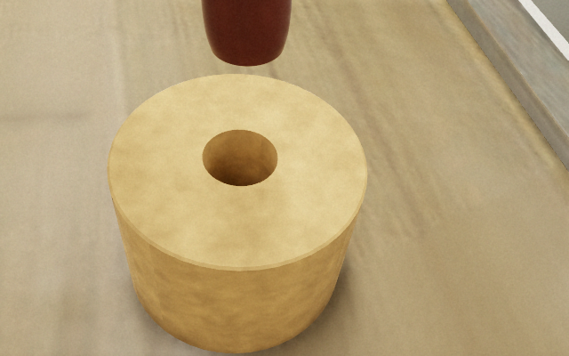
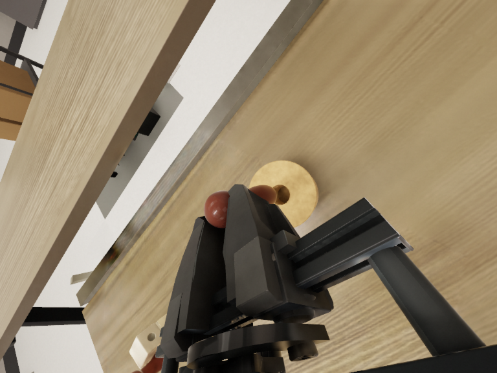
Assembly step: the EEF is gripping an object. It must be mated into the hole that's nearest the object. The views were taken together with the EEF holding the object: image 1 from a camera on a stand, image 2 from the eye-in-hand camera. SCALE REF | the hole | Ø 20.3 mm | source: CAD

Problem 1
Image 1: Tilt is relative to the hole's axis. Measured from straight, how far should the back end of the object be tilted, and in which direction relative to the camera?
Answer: 5°, toward the camera
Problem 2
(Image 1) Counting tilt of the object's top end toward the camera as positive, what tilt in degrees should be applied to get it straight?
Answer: 5°
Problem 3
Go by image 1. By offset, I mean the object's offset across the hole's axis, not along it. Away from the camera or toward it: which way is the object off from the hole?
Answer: away
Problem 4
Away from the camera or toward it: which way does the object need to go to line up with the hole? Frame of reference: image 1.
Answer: toward
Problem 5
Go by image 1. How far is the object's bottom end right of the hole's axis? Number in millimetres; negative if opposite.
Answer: 1
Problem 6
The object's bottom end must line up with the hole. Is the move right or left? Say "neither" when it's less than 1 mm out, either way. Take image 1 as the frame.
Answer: neither
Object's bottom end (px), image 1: [247, 46]
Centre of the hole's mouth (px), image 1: [240, 156]
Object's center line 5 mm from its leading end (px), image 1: [247, 26]
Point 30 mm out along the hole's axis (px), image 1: [243, 69]
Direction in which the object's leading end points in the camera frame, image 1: [-0.04, 0.70, 0.72]
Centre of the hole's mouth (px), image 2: [279, 194]
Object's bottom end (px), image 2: [267, 195]
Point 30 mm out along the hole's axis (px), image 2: [271, 195]
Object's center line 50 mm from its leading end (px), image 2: [236, 205]
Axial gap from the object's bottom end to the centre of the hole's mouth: 35 mm
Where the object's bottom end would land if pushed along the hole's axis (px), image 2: [277, 195]
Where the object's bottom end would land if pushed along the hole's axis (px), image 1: [242, 152]
